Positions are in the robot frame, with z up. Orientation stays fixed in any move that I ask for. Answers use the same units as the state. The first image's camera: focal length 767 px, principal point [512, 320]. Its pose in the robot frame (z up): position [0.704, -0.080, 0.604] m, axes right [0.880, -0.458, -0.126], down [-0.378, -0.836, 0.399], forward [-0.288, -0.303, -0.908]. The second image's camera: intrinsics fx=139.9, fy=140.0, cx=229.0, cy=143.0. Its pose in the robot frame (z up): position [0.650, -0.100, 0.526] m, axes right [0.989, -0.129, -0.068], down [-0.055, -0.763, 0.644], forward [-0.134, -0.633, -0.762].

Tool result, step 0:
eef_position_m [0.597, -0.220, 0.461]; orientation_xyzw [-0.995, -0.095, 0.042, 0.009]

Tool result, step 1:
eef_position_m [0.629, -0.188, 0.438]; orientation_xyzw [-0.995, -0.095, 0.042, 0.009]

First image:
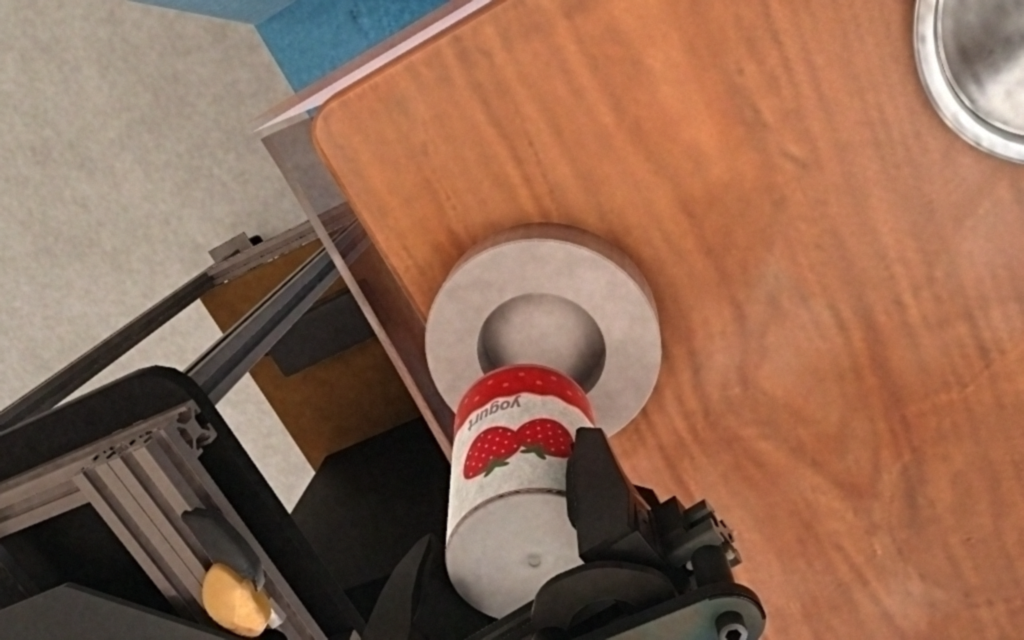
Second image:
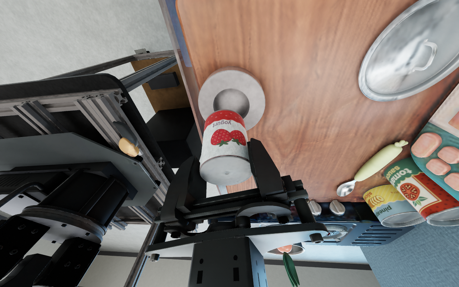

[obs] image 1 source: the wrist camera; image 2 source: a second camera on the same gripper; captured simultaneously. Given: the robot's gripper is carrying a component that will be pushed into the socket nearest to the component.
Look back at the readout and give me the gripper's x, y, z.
[0.629, -0.188, 0.438]
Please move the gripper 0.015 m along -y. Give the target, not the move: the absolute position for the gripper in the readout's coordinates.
[0.629, -0.203, 0.438]
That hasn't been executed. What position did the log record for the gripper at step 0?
[0.597, -0.220, 0.461]
